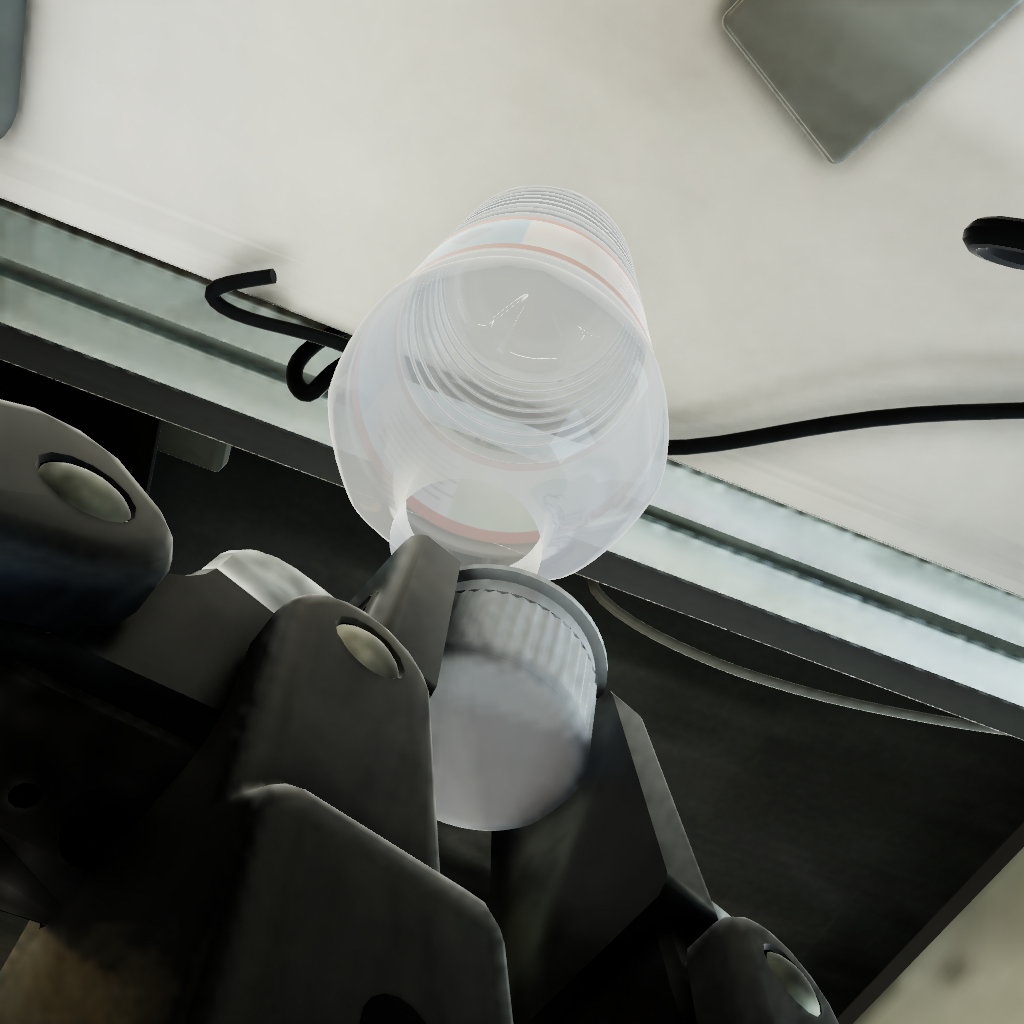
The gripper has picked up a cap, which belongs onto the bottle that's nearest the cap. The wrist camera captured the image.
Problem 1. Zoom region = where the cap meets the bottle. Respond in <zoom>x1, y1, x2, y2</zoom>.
<zoom>230, 420, 740, 930</zoom>
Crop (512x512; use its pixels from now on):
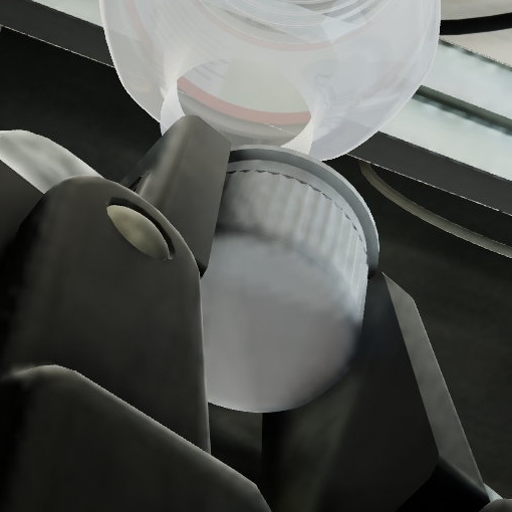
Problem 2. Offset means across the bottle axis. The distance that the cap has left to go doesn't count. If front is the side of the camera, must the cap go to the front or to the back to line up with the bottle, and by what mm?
To the front, 2.8 mm.
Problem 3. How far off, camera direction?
2.8 mm too far from the camera.
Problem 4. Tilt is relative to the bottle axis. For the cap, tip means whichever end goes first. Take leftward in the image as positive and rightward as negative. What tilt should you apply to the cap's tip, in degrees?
5°
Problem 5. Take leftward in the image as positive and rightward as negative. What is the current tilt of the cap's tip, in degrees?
-5°
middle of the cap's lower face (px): (268, 239)
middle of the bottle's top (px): (246, 91)
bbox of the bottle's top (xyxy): [172, 21, 320, 154]
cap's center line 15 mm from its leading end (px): (243, 319)
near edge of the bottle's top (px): (260, 22)
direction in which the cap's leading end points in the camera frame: [0.17, -0.42, 0.89]
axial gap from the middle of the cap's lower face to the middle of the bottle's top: 0.0321 m
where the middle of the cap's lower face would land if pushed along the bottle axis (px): (289, 116)
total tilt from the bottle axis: 5°
